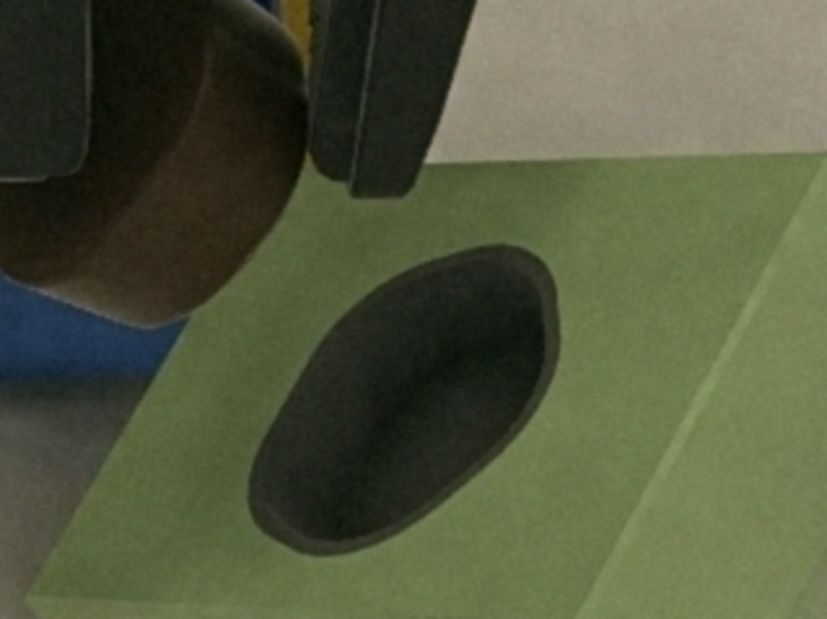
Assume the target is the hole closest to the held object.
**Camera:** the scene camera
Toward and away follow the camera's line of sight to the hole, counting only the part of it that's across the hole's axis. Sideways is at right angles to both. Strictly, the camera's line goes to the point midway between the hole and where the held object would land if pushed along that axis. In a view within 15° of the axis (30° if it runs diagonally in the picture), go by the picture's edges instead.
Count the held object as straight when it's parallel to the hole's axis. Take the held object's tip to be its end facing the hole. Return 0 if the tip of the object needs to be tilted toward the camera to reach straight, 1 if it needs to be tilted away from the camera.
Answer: 0
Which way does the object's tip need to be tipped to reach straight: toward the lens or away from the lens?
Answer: Toward the lens, by 3°.
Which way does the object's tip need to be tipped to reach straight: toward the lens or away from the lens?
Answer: Toward the lens, by 3°.
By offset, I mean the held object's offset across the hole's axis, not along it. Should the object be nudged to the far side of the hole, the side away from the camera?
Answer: Yes
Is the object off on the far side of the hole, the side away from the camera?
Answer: No
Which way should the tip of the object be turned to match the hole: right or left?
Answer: Left
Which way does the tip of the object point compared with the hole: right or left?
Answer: Right
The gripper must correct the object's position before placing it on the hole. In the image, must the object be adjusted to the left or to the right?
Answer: To the left
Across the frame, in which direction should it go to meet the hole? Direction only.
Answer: left
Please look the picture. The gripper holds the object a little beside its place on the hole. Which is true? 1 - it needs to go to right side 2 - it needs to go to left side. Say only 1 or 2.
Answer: 2
